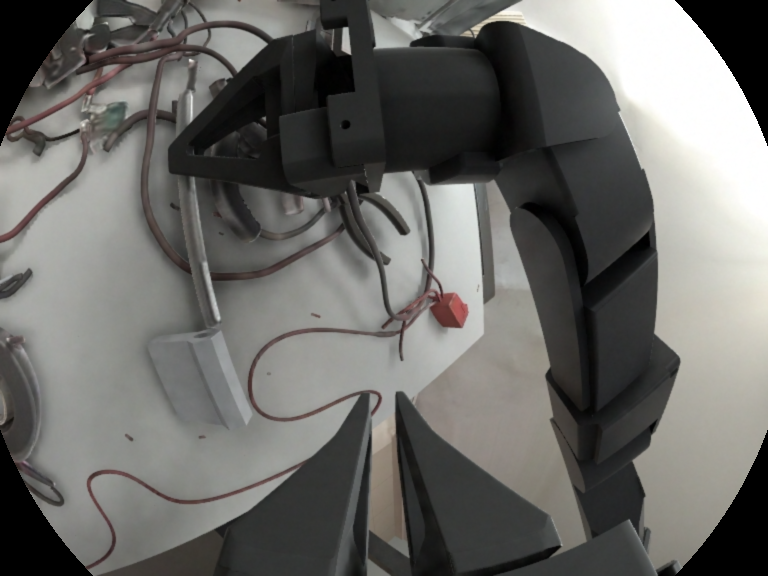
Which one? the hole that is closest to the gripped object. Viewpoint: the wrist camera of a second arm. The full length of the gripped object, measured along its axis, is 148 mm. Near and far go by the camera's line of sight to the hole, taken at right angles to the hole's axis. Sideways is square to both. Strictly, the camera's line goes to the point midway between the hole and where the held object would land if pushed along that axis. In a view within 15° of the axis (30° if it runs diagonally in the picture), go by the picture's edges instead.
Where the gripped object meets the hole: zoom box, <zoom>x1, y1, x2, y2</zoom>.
<zoom>160, 240, 270, 350</zoom>
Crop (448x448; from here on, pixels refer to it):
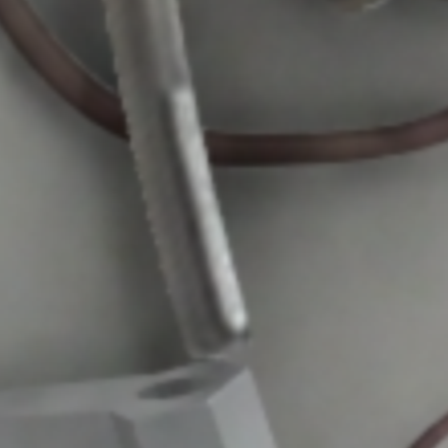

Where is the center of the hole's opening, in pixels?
[175, 387]

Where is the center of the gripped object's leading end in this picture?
[221, 358]

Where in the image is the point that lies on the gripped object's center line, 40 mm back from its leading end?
[146, 45]

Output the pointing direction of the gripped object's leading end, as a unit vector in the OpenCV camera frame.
[0.12, 0.96, 0.25]

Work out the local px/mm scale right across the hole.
7.6

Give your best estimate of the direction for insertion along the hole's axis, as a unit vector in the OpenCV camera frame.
[0.13, 0.96, 0.25]

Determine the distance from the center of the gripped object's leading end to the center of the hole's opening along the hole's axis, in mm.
0.7 mm

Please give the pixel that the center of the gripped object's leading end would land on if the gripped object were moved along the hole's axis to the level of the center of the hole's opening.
[223, 363]

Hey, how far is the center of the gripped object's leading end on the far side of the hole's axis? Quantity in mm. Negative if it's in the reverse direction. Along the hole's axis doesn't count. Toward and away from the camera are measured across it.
3.8

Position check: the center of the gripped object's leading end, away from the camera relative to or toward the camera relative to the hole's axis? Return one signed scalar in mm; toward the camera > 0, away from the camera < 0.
-3.8

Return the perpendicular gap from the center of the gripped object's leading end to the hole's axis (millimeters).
8.1 mm
